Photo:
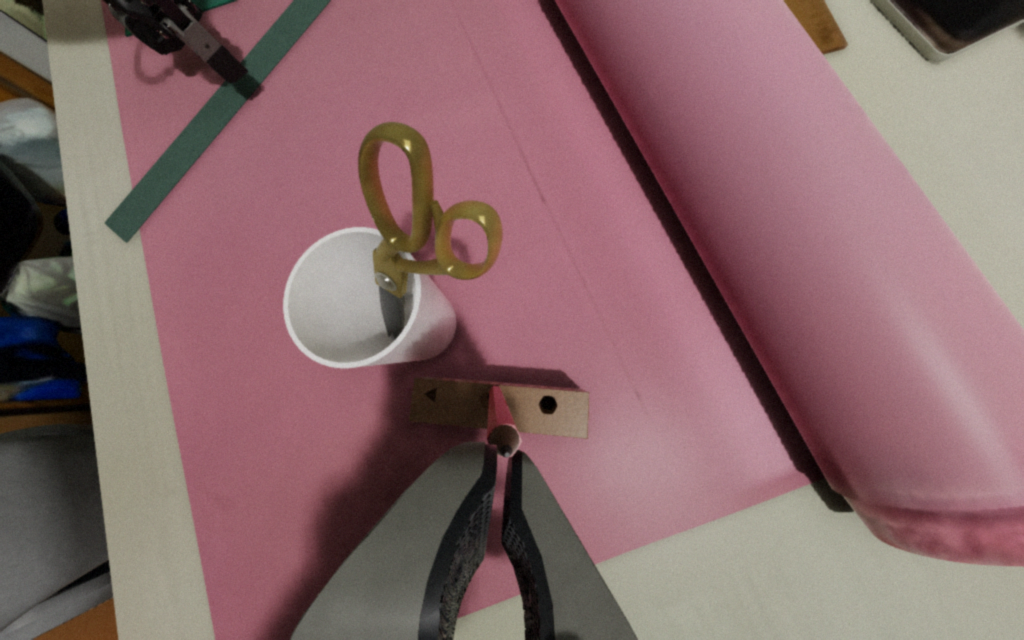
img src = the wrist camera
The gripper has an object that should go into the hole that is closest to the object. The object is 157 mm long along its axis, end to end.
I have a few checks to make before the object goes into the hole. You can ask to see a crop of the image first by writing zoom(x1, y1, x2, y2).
zoom(460, 350, 560, 450)
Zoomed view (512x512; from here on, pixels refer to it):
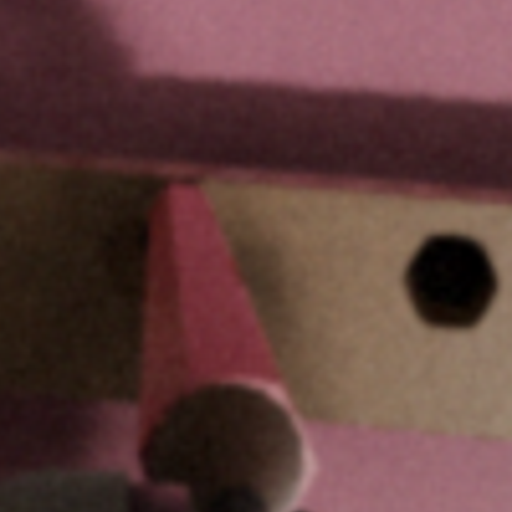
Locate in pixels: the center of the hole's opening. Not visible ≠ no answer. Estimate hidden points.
(147, 254)
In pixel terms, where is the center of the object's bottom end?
(181, 213)
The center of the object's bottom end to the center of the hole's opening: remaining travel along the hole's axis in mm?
Can't tell exactly from nearly end-on: probably 0 to 9 mm. A side view would settle it.
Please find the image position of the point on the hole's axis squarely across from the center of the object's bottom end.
(143, 256)
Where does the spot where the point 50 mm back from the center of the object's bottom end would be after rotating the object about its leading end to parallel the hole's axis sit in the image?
(107, 238)
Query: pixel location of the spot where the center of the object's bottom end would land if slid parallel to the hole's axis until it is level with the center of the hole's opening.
(185, 212)
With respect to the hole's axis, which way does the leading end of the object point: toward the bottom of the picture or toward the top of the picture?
Up
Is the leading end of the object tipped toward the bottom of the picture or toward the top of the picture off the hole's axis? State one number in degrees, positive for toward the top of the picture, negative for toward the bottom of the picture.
2
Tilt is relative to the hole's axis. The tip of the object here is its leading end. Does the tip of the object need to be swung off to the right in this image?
Yes.
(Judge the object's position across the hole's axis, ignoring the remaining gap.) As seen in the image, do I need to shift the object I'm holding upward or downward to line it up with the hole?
downward
